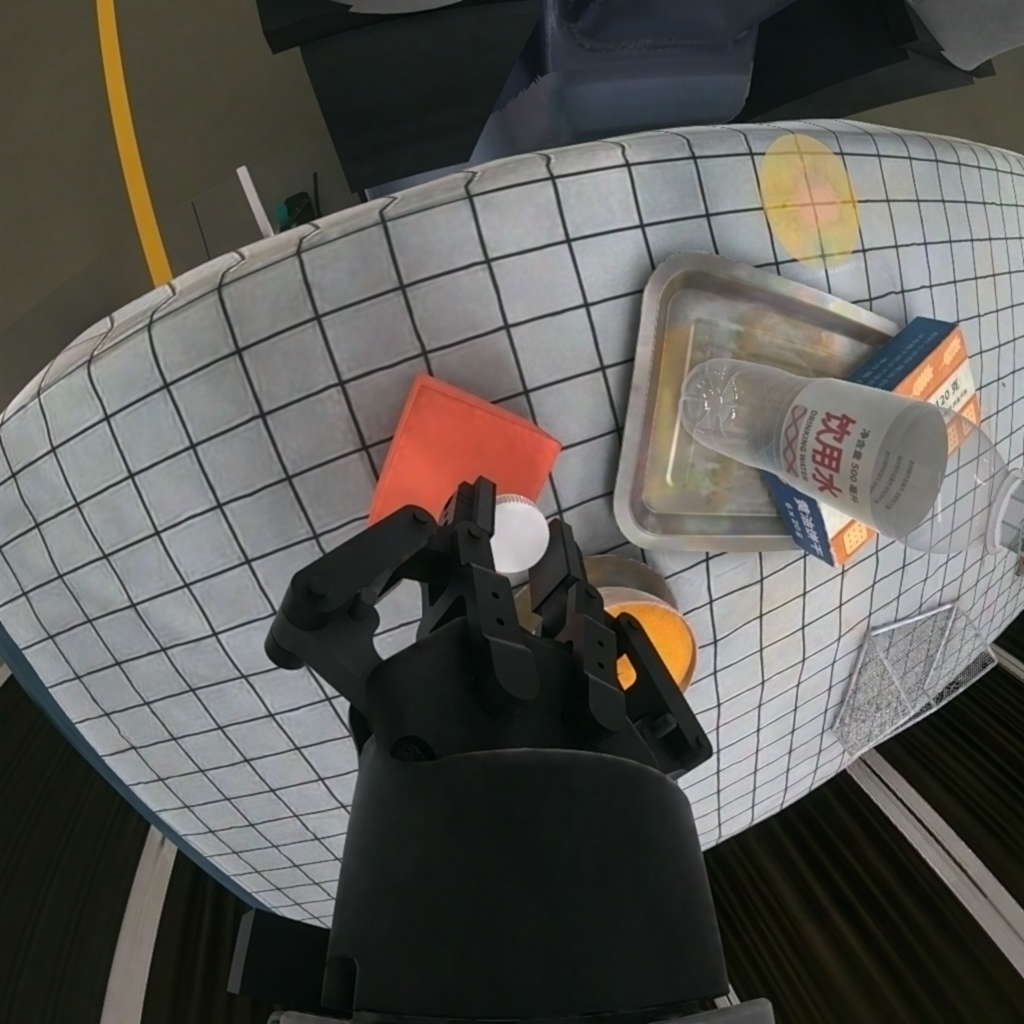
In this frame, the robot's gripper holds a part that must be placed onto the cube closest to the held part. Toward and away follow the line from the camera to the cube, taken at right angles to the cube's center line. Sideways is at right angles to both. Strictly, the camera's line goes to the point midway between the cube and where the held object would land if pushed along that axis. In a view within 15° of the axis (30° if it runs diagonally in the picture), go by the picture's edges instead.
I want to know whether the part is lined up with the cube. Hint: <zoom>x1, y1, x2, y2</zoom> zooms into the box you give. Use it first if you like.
<zoom>360, 260, 760, 660</zoom>
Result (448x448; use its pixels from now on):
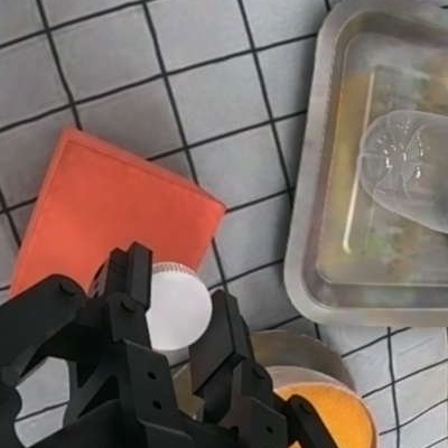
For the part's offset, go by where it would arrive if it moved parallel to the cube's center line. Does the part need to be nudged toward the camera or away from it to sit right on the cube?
Toward it
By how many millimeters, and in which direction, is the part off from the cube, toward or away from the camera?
14.7 mm away from the camera
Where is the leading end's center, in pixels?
(164, 300)
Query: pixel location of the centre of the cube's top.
(114, 257)
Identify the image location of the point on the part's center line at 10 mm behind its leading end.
(169, 310)
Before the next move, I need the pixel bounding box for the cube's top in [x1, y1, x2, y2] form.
[2, 139, 228, 359]
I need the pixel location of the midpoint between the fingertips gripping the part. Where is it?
(170, 297)
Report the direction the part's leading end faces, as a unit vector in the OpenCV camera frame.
[-0.16, -0.32, 0.93]
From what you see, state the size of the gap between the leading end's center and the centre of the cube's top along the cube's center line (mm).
23.4 mm
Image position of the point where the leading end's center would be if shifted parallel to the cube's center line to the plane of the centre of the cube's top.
(153, 278)
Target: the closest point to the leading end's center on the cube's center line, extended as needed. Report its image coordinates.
(122, 277)
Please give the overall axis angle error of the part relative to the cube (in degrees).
3.2°
